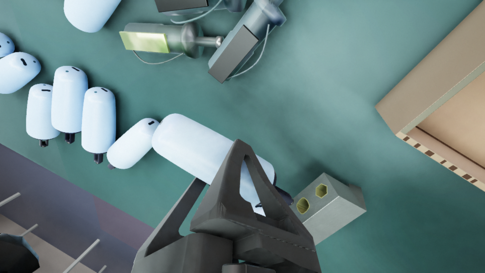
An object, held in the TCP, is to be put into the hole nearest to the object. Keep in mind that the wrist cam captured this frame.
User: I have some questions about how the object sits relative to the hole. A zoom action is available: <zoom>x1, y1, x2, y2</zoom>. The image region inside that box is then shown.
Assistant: <zoom>270, 140, 370, 240</zoom>
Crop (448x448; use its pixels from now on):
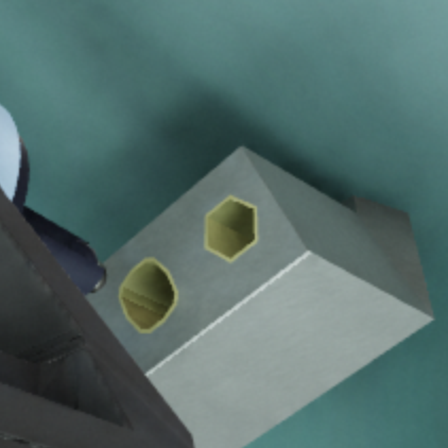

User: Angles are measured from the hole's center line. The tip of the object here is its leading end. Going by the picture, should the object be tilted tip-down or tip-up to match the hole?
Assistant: tip-up

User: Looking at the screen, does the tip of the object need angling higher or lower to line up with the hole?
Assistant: Higher

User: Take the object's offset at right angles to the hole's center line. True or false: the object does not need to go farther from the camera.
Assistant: True

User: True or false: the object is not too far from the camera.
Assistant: False

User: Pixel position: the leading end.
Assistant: [100, 281]

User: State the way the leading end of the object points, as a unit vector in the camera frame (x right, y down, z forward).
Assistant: [0.77, 0.51, 0.39]

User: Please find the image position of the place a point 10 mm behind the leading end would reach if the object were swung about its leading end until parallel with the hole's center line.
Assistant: [67, 266]

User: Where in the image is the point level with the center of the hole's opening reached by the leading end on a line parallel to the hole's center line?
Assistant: [138, 298]

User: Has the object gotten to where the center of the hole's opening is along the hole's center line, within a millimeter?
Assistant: no

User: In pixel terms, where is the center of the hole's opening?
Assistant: [147, 294]

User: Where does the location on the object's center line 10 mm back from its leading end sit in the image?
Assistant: [68, 263]

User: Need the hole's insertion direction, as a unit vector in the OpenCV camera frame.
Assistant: [0.80, 0.45, 0.40]
